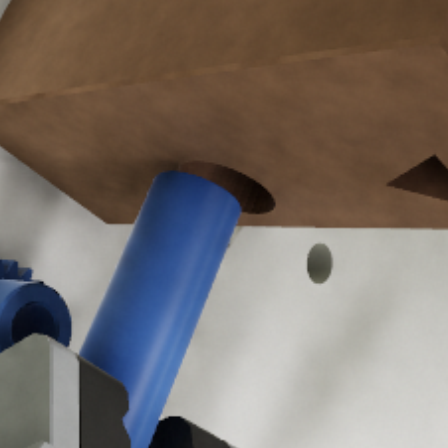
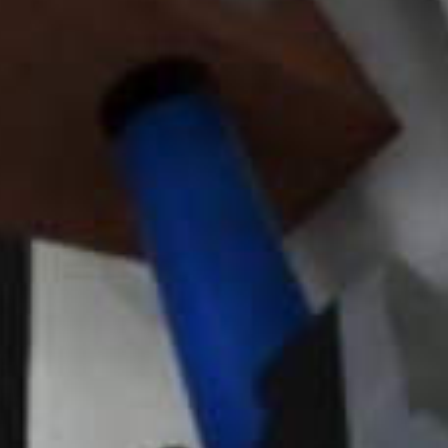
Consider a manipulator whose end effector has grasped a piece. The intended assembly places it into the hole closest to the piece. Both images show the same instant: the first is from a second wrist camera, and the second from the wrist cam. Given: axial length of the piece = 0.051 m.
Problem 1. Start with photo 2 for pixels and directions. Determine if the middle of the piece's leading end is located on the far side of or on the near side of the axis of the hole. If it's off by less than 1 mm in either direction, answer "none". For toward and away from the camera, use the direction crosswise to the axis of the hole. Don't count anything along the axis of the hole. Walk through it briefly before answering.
Photo 2: leading end at (172, 132), hole at (161, 104)
Photo 1: leading end at (198, 191), hole at (226, 188)
Let g be the gap along the axis, d the offset away from photo 2's camera, and s the offset to the right in photo 2
s ≈ 0.1 mm
In photo 2 it looks 3.8 mm out along the axis: 0.77 g + 0.63 d = 3.8
In photo 1 it looks -3.7 mm across the axis (right is positive): -0.96 d + 0.27 s = -3.7
Solving: g = 1.8 mm, d = 3.9 mm
=> far side
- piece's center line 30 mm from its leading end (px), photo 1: (125, 368)
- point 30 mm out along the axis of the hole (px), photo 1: (153, 365)
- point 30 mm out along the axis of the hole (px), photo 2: (248, 333)
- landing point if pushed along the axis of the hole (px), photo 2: (168, 121)
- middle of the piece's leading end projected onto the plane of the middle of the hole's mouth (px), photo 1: (202, 181)
